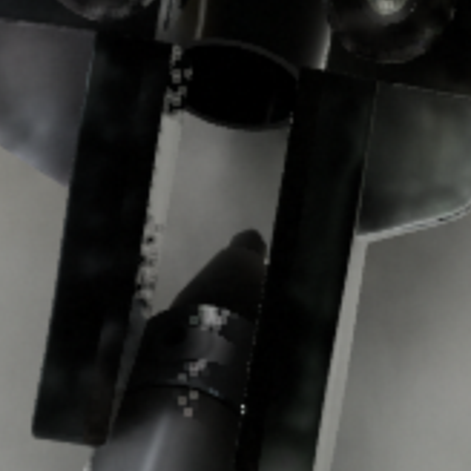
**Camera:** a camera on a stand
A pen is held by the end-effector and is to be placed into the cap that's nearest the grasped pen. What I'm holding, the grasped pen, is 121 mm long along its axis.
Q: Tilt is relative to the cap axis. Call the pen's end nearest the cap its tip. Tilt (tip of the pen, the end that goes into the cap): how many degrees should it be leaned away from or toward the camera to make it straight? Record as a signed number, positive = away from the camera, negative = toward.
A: -22°
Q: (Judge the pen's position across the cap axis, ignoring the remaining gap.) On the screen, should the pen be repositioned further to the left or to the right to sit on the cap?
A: It should be repositioned further to the left.
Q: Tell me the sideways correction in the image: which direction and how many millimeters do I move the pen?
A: Left, 5 mm
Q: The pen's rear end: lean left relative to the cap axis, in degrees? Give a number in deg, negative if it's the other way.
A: 3
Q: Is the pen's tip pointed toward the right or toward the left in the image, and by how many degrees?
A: Toward the right, 3°
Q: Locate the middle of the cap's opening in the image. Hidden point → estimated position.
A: (234, 84)
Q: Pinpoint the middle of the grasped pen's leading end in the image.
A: (252, 233)
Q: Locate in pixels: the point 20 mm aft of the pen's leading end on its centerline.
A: (213, 350)
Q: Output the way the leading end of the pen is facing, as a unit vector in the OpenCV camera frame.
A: [0.18, -0.55, 0.81]
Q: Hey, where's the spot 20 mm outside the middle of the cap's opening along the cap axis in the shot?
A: (192, 252)
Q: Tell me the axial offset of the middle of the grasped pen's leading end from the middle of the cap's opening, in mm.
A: 17
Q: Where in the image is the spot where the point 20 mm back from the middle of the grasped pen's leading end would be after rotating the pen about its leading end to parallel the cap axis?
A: (211, 406)
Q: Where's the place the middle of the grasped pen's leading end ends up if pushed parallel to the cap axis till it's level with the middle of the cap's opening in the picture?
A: (286, 93)
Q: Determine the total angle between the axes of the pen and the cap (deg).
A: 23
